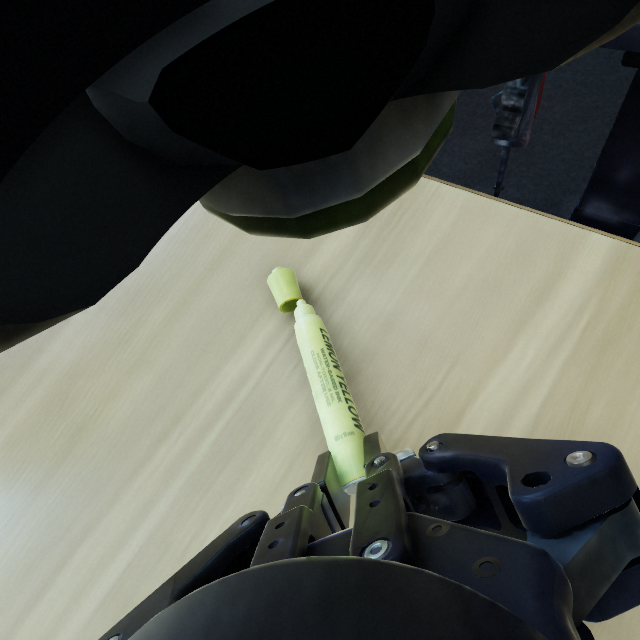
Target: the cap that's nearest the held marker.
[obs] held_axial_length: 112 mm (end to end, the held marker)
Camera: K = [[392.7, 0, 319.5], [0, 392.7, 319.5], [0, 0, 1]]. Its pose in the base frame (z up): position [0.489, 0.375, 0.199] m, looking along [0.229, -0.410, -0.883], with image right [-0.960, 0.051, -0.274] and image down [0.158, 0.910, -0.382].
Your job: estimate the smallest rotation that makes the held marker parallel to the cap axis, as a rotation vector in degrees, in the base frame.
[-11, -3, 1]
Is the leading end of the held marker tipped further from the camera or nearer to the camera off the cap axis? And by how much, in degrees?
11 degrees further
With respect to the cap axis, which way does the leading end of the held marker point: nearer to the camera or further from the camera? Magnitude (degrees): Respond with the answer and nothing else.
11 degrees further
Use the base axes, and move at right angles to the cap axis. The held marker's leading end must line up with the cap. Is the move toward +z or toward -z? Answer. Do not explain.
-z
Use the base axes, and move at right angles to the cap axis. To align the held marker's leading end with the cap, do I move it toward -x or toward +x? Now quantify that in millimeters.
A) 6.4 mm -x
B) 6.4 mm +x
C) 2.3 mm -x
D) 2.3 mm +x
B
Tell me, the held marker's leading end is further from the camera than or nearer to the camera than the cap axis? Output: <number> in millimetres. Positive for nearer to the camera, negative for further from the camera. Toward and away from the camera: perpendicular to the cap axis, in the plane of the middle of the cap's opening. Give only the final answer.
5.0
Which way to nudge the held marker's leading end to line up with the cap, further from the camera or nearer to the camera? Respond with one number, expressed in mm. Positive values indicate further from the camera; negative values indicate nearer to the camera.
5.0
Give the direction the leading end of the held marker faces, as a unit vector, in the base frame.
[0.28, -0.94, -0.19]
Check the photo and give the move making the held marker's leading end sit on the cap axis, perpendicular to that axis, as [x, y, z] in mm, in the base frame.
[6.4, 2.0, -4.0]
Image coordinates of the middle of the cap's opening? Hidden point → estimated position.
[291, 305]
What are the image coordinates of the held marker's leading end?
[300, 299]
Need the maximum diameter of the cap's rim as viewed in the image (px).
21
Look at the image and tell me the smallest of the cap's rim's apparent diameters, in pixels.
11
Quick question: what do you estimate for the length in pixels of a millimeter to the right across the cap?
1.6
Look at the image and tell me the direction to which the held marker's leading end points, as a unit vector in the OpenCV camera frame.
[-0.27, -0.74, 0.62]
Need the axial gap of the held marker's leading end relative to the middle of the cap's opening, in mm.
1.4
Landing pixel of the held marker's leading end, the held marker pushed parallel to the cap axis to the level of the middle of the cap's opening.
[299, 298]
